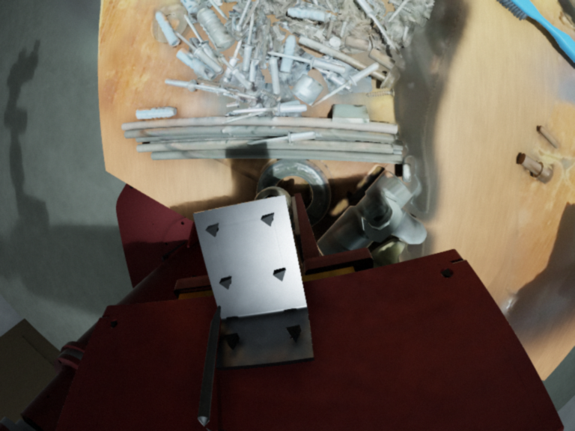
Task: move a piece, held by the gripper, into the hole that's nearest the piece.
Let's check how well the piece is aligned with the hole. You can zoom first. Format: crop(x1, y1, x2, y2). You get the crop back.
crop(220, 150, 330, 260)
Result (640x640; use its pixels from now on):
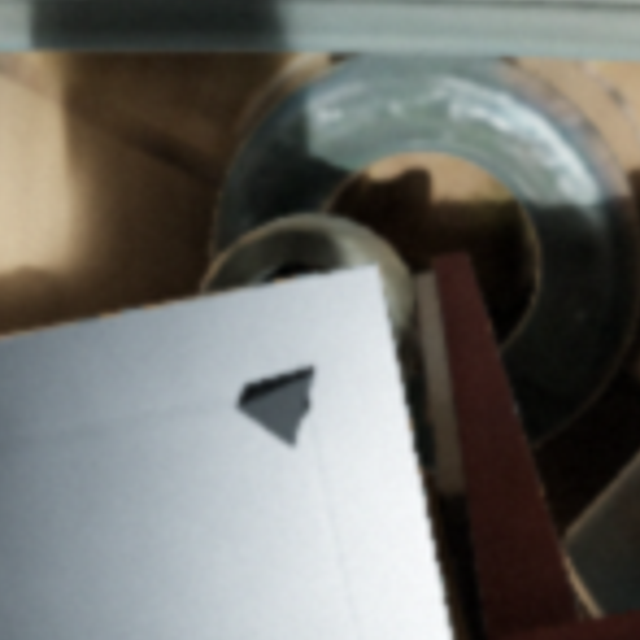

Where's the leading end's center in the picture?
(312, 324)

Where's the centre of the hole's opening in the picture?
(421, 272)

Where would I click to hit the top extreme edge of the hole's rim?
(421, 130)

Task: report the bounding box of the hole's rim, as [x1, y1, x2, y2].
[280, 132, 562, 408]

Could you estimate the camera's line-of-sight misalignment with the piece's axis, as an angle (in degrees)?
12°

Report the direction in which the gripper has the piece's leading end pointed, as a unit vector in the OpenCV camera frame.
[0.14, -0.14, 0.98]

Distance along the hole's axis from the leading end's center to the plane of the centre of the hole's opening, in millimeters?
Hard to tell from nearly end-on: probably 20 to 40 mm. A look from the side would settle it.

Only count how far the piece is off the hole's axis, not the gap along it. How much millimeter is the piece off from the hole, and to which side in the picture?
8.8 mm to the left

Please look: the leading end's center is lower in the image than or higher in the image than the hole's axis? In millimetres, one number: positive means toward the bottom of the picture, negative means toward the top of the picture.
0.6

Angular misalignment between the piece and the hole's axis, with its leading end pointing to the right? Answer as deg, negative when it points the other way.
1
